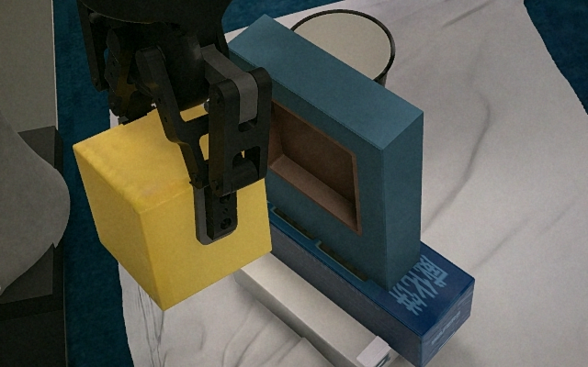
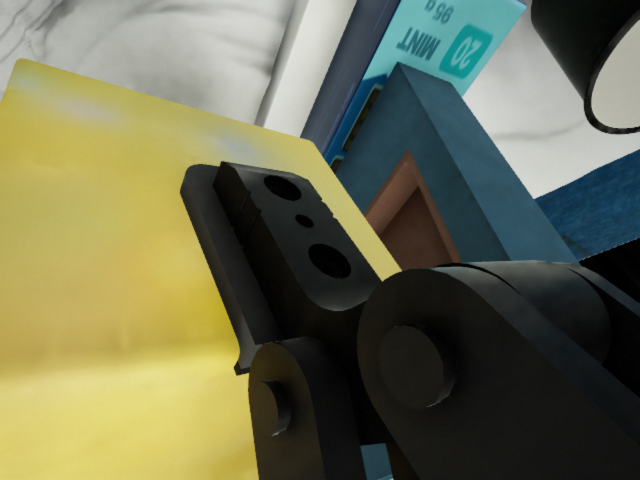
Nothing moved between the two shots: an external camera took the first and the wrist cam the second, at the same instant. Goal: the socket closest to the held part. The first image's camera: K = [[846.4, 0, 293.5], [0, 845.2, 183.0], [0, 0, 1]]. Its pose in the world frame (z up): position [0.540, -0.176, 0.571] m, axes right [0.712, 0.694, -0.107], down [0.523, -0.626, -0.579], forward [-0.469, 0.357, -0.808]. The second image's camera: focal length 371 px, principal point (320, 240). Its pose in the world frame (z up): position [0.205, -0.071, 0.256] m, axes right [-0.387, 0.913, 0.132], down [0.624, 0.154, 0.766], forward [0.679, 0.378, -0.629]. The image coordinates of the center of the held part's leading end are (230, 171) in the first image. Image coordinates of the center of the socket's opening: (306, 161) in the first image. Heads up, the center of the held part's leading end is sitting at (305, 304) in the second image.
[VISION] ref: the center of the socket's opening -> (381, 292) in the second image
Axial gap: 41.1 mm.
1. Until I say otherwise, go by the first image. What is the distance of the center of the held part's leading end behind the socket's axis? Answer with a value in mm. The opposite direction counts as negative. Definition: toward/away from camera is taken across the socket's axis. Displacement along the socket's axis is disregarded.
-7.5
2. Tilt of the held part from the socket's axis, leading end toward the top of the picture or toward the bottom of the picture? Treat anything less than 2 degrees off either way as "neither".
Down
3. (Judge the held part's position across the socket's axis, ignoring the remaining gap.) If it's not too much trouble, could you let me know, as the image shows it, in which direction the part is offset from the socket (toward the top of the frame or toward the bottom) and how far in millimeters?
Toward the top of the frame, 23.6 mm
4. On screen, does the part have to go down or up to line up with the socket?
Down
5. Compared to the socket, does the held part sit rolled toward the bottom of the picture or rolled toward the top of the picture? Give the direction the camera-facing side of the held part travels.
Up
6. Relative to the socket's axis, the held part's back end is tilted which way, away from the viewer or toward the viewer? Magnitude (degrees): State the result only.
Toward, 5 degrees
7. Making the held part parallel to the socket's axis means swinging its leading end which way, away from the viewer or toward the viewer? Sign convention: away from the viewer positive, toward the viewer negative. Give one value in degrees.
-5
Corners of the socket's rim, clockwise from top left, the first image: (251, 86), (351, 154), (358, 232), (268, 166)
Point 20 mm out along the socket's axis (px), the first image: (281, 182)
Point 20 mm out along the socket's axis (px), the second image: (336, 287)
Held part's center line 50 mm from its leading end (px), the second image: (112, 308)
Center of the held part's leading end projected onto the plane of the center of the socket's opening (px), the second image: (418, 315)
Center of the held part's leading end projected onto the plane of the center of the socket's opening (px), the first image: (282, 126)
